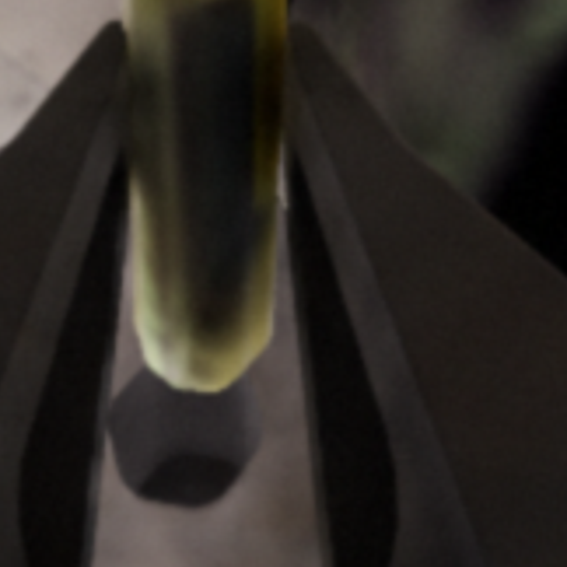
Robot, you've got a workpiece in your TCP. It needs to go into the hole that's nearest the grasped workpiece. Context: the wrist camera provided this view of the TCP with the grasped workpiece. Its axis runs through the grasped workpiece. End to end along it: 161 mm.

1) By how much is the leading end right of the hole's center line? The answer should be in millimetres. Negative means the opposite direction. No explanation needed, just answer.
3.0

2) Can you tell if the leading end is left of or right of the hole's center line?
Right

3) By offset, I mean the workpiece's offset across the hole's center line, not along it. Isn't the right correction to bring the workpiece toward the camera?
Yes

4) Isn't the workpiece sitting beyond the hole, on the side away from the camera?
Yes

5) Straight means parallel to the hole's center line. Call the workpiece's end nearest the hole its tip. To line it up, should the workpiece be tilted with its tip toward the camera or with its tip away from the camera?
Tilt it 8° with its tip away from the camera.

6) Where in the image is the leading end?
(203, 354)

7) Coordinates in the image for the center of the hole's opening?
(185, 421)

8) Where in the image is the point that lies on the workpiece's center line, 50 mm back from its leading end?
(202, 70)

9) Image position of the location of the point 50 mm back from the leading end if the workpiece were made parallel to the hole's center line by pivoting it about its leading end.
(196, 110)

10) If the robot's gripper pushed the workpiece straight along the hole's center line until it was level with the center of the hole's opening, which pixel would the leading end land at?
(204, 402)

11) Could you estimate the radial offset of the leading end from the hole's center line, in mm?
3.9 mm
